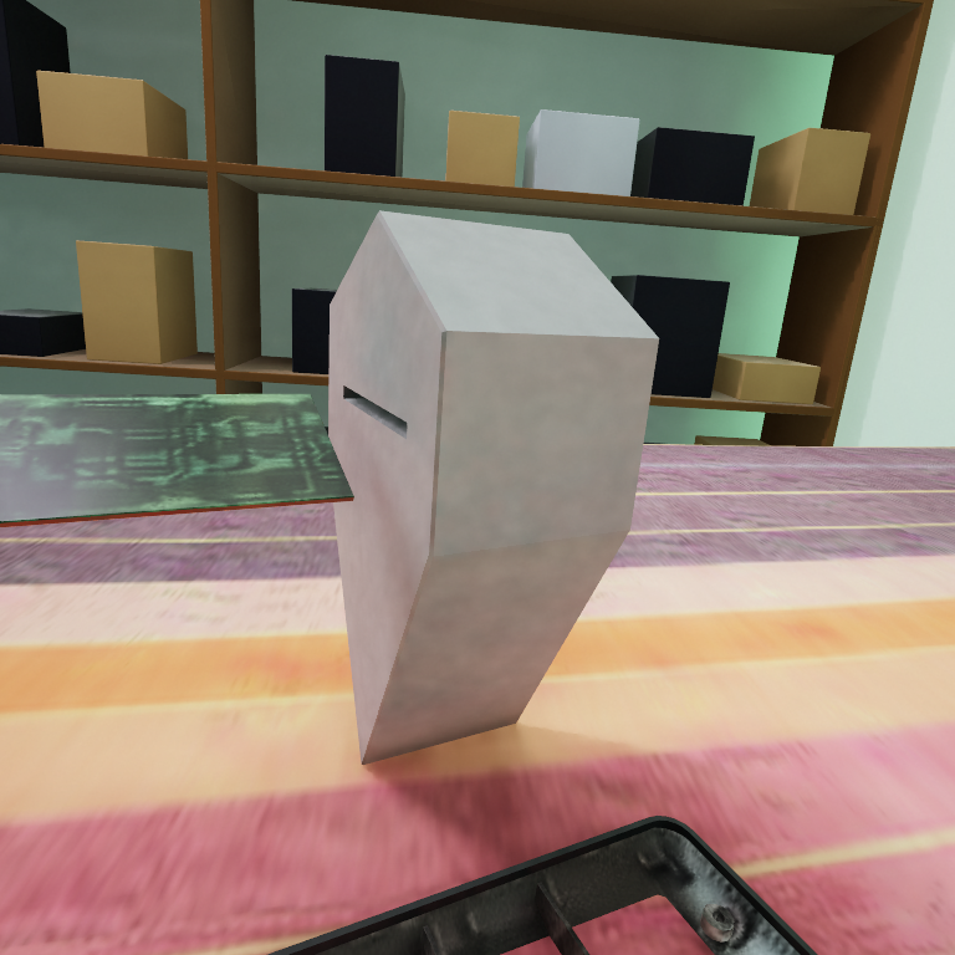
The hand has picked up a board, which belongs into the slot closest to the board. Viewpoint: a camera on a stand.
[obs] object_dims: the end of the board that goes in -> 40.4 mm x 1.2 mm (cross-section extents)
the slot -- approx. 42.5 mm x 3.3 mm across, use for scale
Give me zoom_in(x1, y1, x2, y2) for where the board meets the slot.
zoom_in(0, 100, 570, 670)
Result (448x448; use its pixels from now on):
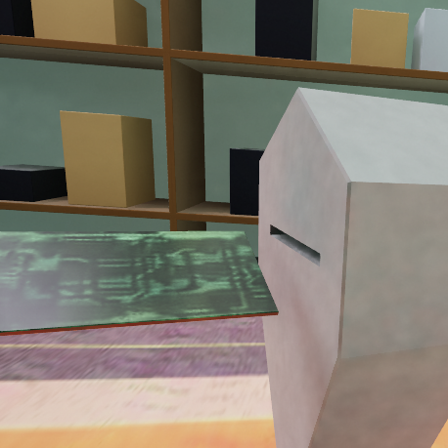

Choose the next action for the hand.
Twist the board 18 deg counterclockwise, as seen from its rear end. Move the board 7 mm up in the image and 2 mm away from the camera. Then slide it straight in.
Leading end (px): [259, 268]
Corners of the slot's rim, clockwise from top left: [270, 224], [320, 253], [319, 267], [270, 234]
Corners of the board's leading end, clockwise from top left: [244, 230], [279, 311], [278, 315], [244, 234]
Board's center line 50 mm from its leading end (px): [38, 276]
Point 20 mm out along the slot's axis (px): [218, 244]
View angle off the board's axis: 77 deg
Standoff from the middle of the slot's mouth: 10 mm
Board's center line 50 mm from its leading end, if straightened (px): [38, 278]
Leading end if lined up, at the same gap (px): [256, 243]
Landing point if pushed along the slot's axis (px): [295, 267]
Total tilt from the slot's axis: 2 deg
